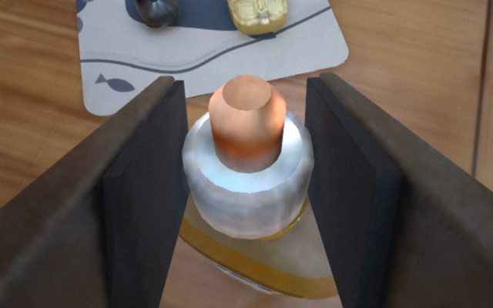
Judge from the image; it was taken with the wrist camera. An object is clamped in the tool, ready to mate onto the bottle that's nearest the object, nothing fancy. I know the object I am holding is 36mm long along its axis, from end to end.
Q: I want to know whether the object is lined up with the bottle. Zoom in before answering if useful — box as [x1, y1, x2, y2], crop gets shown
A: [140, 108, 340, 308]
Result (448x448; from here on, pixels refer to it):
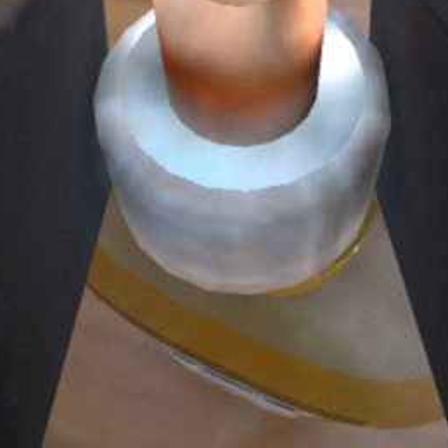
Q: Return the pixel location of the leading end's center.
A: (244, 172)
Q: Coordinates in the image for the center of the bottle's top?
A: (281, 180)
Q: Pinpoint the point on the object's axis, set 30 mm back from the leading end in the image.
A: (240, 12)
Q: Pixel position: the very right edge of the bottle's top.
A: (381, 184)
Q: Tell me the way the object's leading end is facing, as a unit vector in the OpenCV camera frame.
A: [0.02, 0.56, 0.83]
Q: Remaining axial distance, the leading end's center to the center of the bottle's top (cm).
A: 0.4 cm
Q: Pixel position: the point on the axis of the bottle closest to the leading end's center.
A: (282, 171)
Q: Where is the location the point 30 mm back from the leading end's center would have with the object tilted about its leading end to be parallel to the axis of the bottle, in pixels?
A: (240, 75)
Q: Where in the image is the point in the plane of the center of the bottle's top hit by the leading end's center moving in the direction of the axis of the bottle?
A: (245, 180)
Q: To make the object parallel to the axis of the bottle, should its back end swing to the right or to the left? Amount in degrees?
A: Right, 0.7°
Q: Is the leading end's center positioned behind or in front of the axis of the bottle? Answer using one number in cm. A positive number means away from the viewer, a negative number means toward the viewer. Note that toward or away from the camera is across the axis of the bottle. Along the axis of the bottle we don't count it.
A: 0.0
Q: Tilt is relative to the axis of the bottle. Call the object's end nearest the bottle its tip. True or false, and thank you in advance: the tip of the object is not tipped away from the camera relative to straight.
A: True
